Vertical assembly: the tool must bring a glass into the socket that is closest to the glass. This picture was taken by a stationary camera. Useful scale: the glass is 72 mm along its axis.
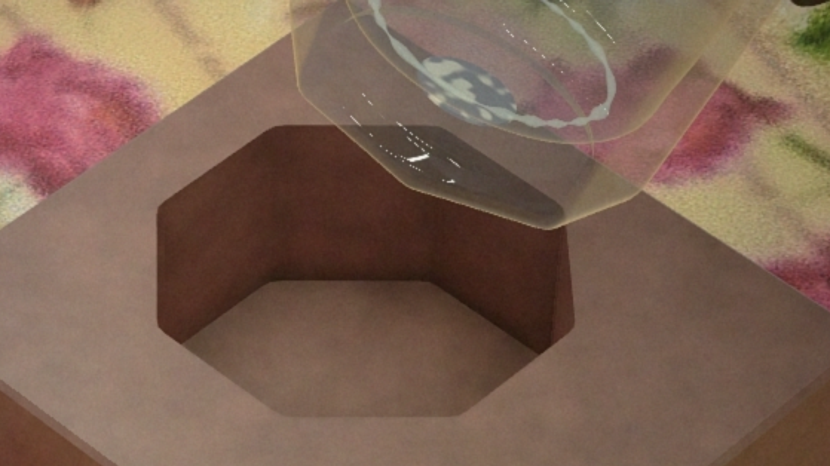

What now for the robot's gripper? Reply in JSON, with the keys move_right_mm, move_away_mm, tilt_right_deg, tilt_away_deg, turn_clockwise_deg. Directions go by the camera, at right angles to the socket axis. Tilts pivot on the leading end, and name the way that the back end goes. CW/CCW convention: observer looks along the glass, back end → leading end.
{"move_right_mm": -10.7, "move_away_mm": -3.5, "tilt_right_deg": -21, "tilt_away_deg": -11, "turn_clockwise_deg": 0}
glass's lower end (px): (458, 106)
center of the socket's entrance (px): (363, 266)
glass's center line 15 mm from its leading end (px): (509, 11)
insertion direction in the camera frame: [-0.03, 0.70, 0.71]
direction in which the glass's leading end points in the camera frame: [-0.39, 0.75, 0.53]
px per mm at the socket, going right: 7.9
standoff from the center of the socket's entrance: 25.0 mm
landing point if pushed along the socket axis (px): (448, 251)
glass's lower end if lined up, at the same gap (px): (370, 121)
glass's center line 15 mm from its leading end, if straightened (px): (464, 15)
